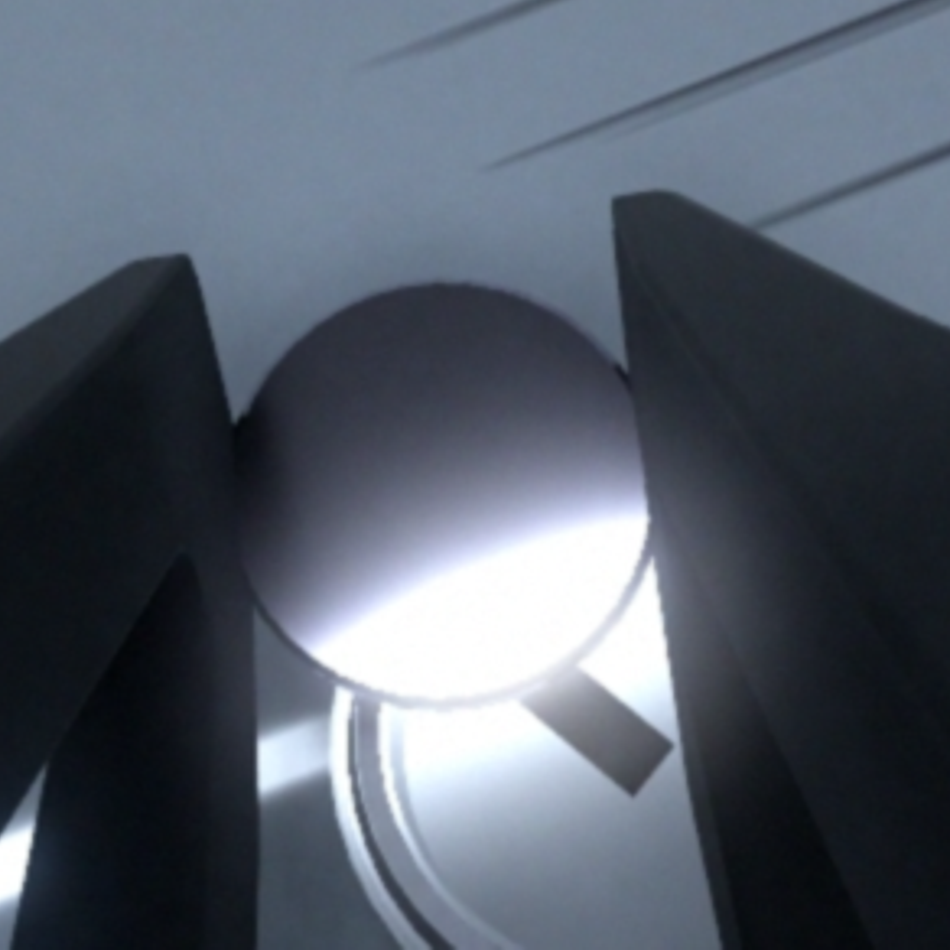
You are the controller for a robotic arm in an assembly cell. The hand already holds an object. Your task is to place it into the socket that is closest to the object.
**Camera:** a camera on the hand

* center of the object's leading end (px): x=445, y=499
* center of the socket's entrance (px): x=621, y=728
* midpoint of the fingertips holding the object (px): x=421, y=349
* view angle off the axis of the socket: 7°
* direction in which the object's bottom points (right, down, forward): [0.11, 0.28, 0.95]
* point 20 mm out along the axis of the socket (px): x=615, y=667
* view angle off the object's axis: 14°
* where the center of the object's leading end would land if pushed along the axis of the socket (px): x=454, y=523
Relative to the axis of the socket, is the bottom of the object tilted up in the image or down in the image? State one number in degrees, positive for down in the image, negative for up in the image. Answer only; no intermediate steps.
0
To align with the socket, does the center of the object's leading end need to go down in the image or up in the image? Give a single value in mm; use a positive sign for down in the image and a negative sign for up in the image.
10.1
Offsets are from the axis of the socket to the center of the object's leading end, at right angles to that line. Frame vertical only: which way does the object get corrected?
Toward the bottom
